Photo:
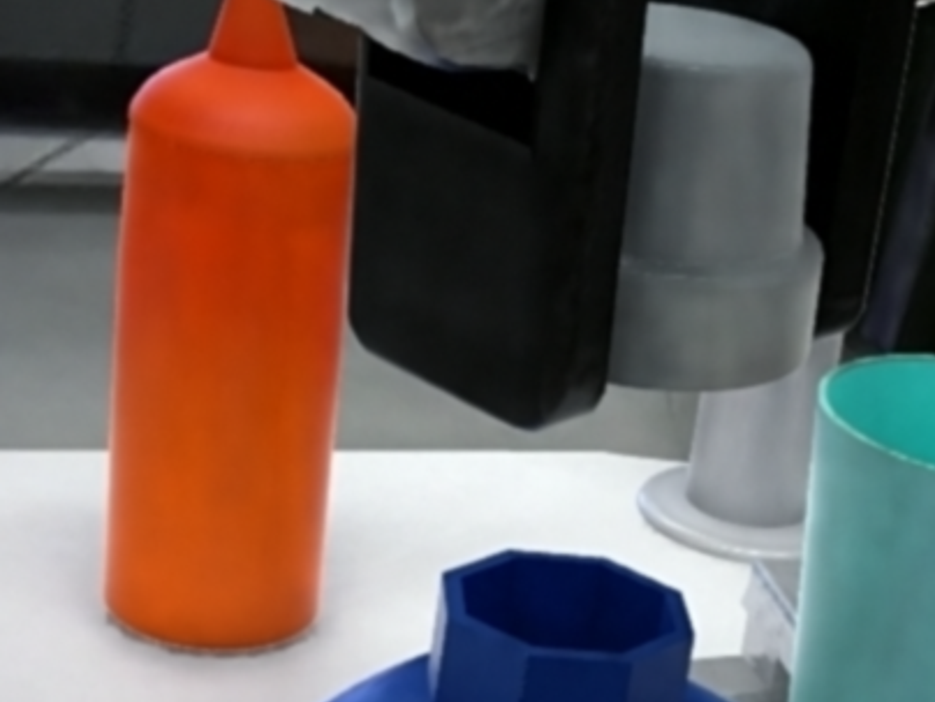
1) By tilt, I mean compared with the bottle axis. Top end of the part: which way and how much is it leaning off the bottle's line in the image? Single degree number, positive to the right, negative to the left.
-2°
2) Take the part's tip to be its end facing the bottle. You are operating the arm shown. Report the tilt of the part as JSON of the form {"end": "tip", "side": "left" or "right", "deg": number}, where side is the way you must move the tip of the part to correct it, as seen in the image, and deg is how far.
{"end": "tip", "side": "left", "deg": 2}
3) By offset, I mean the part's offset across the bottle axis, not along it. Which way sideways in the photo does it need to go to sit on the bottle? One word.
left
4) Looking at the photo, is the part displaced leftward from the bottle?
No
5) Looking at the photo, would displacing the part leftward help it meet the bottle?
Yes
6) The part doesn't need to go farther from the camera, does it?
No, it doesn't.
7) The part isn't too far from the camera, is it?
Yes, it is.
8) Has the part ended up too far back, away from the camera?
Yes
